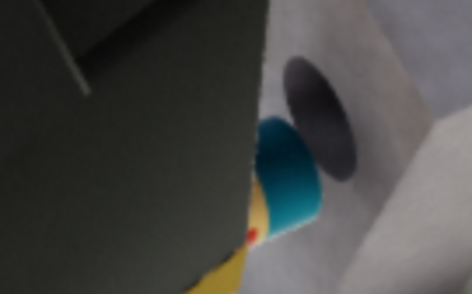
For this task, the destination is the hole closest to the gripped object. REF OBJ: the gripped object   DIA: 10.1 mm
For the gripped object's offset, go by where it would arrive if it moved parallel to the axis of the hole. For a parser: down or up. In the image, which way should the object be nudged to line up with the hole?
up
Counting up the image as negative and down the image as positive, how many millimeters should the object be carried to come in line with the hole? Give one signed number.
-3 mm
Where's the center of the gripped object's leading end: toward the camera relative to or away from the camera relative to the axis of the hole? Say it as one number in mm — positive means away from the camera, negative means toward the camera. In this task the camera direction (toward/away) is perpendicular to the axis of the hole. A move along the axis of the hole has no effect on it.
-1
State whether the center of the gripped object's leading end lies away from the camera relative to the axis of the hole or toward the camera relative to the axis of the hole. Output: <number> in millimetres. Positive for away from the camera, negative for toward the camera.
-1
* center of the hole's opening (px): (319, 119)
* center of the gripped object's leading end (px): (298, 165)
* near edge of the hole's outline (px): (343, 108)
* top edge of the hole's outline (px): (291, 57)
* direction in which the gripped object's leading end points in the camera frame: [0.81, -0.34, 0.48]
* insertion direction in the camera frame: [0.81, -0.38, 0.43]
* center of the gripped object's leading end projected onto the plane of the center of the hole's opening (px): (337, 147)
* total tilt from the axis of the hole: 3°
